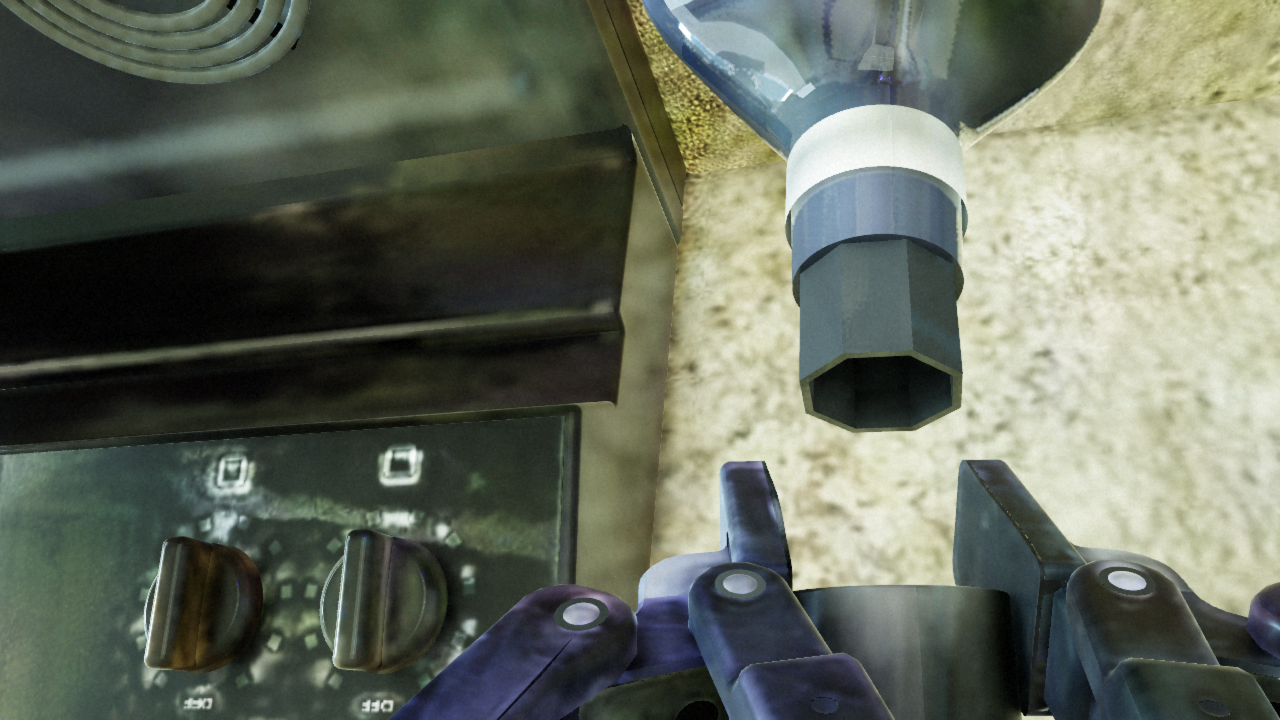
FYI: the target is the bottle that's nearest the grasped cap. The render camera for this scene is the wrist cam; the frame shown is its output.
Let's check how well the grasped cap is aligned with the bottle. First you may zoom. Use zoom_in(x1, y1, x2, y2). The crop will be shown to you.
zoom_in(670, 110, 1280, 720)
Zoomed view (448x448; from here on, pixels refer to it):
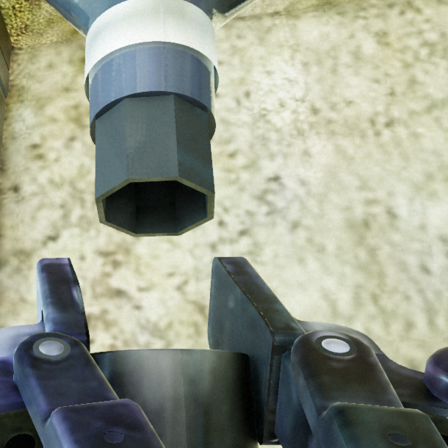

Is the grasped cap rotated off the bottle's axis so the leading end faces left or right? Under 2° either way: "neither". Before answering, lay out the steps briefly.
Leading end at [161, 357]
10 mm back along its center line: [164, 411]
If it were straight, that would be at [163, 409]
The difference has a component of 1.2 px right
At about 5.55 px/mm, that's 1.2 / 5.55 = 0.2 mm
Its tail end leans asin(0.2 / 10) = 1° that way, so its leading end points left
Answer: neither

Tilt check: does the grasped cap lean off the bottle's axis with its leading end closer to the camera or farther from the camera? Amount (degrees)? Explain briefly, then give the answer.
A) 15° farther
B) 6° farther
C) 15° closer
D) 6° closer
If it were straight, the grasped cap would be seen about 70° from end-on
It's seen about 85° from end-on
Its tail end leans 85 - 70 = 15° farther from the camera, so its leading end points closer to the camera
Answer: C

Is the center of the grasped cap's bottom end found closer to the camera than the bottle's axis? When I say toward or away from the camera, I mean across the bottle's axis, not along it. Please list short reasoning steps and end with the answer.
Leading end at [161, 357], bottle at [154, 208]
Gap along the axis ≈ 34.9 mm
Pushed straight on, it lands at [154, 201]
Its miss has a component of 7.8 px closer to the camera
Scale that way ≈ 2.39 px/mm
Offset = 7.8 / 2.39 = 3.3 mm
Answer: Yes
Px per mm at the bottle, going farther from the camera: 2.4
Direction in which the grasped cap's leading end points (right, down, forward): [0.01, -0.95, 0.31]
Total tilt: 15°
